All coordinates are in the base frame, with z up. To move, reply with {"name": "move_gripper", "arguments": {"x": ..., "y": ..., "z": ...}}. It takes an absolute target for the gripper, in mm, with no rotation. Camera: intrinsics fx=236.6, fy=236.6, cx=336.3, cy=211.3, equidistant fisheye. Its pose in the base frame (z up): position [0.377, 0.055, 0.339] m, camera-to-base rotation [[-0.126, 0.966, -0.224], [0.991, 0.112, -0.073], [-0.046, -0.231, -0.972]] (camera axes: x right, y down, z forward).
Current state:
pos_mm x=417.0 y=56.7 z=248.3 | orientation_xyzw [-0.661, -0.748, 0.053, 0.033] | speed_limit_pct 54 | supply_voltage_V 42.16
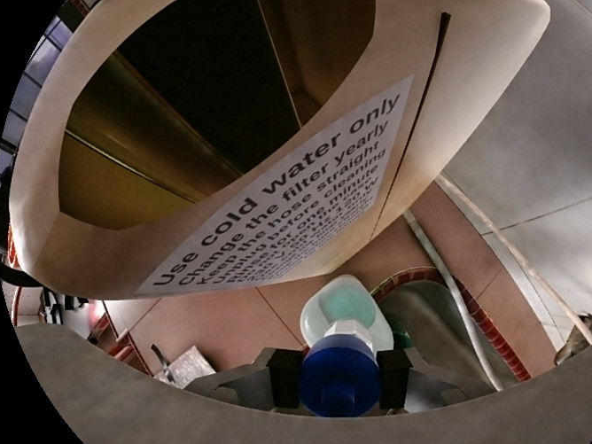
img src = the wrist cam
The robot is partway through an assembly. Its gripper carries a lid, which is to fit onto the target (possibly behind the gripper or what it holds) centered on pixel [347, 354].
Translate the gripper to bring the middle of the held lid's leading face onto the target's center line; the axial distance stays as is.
{"name": "move_gripper", "arguments": {"x": 413.0, "y": 58.9, "z": 248.3}}
